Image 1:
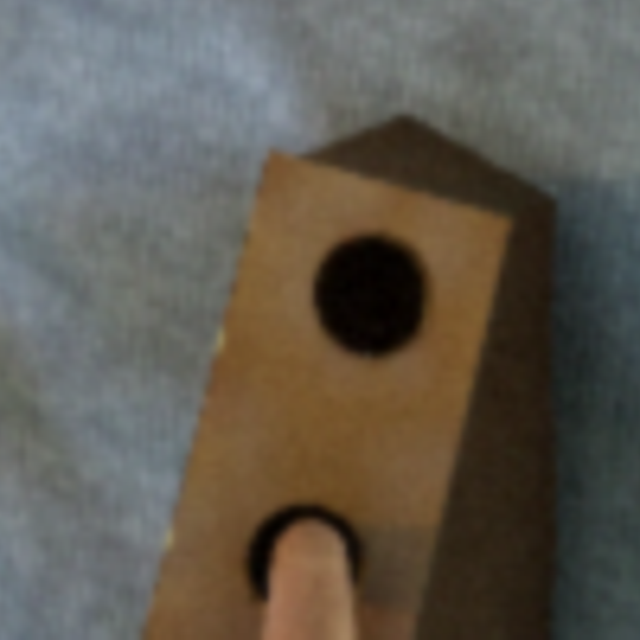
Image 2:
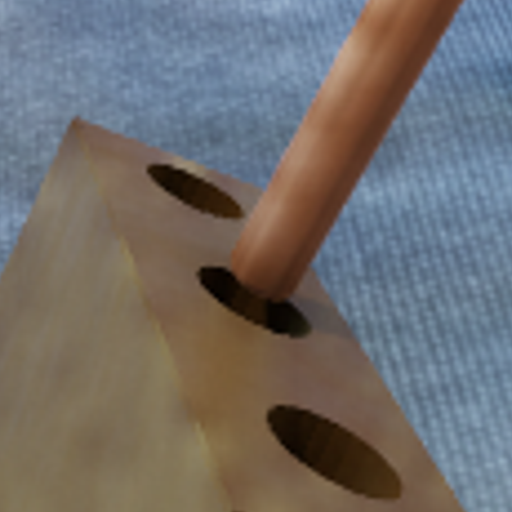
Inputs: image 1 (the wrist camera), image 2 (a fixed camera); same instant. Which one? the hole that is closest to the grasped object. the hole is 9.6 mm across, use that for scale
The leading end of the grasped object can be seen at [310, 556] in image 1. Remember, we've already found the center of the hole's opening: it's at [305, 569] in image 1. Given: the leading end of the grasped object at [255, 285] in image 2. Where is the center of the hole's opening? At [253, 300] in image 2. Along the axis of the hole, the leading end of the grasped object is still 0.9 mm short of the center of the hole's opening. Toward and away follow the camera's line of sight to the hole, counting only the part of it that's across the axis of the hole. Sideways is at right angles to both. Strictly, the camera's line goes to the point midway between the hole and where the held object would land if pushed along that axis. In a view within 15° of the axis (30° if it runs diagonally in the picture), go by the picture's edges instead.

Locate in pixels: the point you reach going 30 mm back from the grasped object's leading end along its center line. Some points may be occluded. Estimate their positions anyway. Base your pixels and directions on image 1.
[309, 622]
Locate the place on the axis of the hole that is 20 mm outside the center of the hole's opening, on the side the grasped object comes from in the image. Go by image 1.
[307, 586]
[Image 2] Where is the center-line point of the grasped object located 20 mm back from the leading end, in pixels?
[370, 80]
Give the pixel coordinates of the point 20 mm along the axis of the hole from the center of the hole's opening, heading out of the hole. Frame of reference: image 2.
[359, 85]
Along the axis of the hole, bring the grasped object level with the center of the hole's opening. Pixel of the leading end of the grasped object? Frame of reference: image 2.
[251, 294]
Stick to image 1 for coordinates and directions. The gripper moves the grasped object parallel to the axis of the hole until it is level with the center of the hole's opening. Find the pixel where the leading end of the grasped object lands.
[310, 556]
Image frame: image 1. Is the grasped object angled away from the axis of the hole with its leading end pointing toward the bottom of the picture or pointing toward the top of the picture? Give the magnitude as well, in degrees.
up, 5°
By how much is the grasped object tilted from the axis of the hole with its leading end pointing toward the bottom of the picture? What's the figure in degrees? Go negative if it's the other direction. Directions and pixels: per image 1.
-5
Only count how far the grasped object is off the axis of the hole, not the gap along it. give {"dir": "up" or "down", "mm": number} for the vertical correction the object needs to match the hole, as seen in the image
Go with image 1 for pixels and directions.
{"dir": "down", "mm": 1.0}
